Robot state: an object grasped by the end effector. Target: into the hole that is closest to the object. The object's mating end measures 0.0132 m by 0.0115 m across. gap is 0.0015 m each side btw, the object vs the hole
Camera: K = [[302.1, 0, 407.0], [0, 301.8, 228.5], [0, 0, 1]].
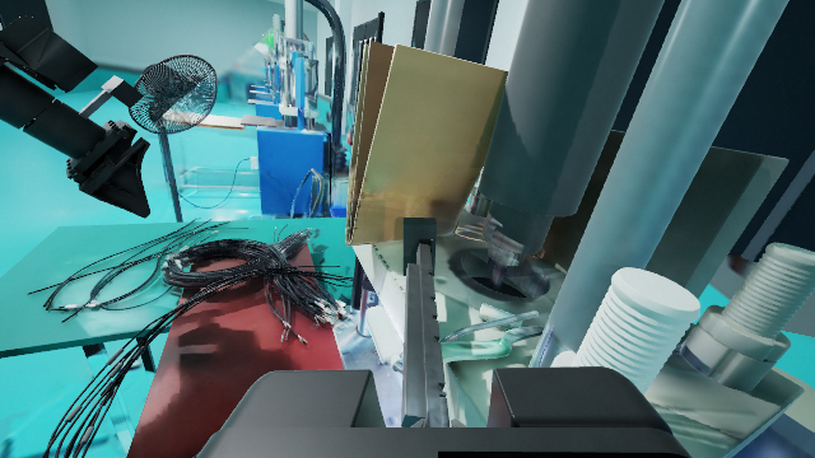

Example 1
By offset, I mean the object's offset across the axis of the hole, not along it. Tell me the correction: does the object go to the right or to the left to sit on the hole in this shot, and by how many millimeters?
To the right, 3 millimeters

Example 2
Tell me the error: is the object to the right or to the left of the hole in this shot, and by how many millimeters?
To the left, 3 millimeters

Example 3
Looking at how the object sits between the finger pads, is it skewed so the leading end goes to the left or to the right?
Left

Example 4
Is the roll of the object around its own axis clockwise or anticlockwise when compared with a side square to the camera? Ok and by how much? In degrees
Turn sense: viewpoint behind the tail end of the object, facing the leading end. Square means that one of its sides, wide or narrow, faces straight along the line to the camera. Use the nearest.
Unclear from this view: somewhere between 28.0 degrees clockwise and 0.0 degrees. I'd look again from closer, or from another side.

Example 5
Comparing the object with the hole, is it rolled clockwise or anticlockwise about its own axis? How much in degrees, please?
Unclear from this view: probably between 37.0 degrees clockwise and 9.0 degrees clockwise. I'd look again from closer, or from another side.

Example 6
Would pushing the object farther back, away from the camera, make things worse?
No

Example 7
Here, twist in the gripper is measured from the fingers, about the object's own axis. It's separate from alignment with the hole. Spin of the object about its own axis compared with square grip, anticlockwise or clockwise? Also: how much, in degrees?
Hard to tell from this view: probably between 28.0 degrees clockwise and 0.0 degrees. I'd look again from closer, or from another side.
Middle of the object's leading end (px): x=423, y=249
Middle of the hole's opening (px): x=425, y=246
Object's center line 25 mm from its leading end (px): x=424, y=262
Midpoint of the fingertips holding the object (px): x=438, y=427
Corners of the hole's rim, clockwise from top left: x=418, y=239, x=432, y=239, x=431, y=252, x=418, y=252
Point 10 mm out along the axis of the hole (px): x=425, y=250
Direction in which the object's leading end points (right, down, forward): [0.01, -0.42, 0.91]

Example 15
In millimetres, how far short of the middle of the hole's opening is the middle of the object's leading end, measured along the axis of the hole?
Unclear from this far: probably 0 to 29 mm. A closer look would help.
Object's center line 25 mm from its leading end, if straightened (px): x=424, y=261
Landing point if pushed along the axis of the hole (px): x=422, y=244
